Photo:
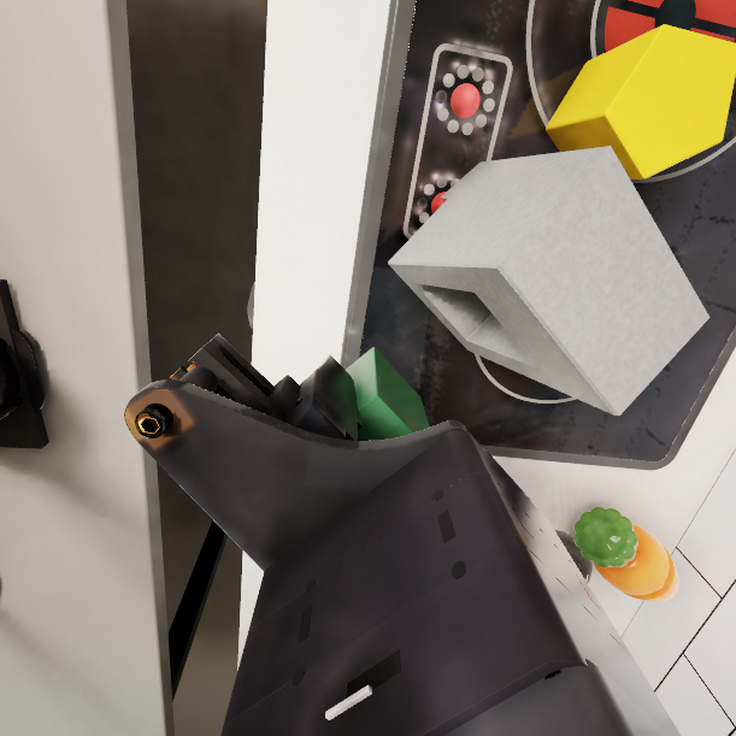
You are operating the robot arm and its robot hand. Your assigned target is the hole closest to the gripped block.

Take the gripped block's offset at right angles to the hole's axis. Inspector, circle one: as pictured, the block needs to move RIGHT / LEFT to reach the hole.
Left
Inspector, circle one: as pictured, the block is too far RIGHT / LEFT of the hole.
Right
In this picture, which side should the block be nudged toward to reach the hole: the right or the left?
It should be nudged toward the left.
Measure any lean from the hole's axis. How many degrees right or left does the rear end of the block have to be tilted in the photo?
9° right.
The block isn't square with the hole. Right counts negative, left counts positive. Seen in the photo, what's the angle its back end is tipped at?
9°
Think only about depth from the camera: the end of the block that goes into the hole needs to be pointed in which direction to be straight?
Away from the camera
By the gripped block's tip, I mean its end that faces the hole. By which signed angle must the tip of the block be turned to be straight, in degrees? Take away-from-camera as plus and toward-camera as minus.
+12°
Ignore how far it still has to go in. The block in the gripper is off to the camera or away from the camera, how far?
To the camera, 3.4 mm.
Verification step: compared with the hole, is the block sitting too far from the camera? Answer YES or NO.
NO
